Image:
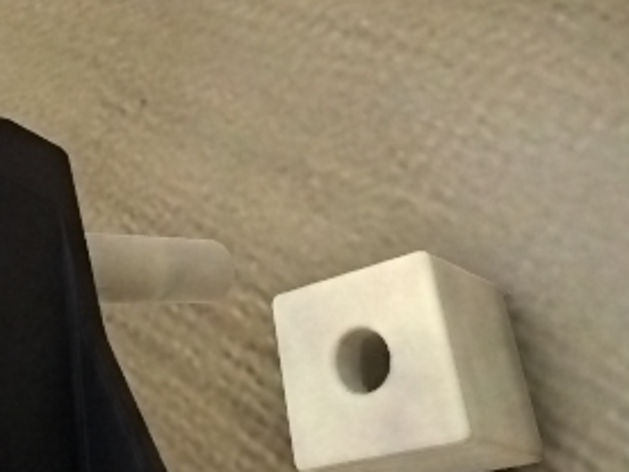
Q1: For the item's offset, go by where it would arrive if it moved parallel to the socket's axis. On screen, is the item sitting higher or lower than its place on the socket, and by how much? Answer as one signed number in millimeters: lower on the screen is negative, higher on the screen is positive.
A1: +5.3 mm

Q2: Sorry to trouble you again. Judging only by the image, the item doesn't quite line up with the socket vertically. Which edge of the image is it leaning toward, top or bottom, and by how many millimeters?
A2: Top, 5.3 mm

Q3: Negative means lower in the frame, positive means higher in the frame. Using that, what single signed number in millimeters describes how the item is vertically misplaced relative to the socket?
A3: +5.3 mm

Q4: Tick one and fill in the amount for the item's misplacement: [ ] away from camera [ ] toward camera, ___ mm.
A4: Away from camera, 7.2 mm

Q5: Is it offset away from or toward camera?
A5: Away

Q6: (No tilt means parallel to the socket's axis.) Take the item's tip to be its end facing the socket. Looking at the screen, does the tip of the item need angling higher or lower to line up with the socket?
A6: Lower

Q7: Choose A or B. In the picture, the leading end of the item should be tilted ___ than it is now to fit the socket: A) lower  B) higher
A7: A

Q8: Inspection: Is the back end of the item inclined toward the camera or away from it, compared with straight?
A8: The back end is inclined 4.2° toward the camera.

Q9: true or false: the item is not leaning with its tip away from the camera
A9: false

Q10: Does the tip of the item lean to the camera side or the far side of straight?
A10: It leans to the far side, by 4.2°.
